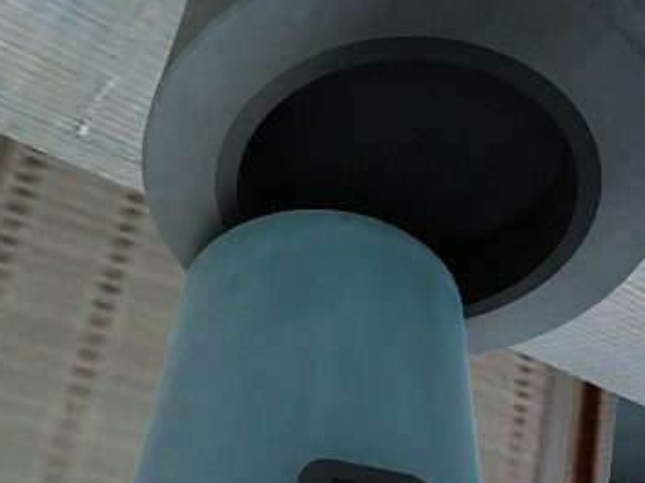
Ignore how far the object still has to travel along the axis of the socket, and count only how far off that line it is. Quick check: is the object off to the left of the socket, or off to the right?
It's off to the left.
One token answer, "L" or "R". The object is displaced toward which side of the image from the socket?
L
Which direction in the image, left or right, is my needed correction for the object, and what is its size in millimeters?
Right, 18.3 mm
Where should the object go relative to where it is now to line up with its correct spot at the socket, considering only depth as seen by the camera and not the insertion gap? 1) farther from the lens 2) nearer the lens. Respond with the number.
2
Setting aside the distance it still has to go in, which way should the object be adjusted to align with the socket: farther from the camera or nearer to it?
Nearer
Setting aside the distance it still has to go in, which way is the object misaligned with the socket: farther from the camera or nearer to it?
Farther
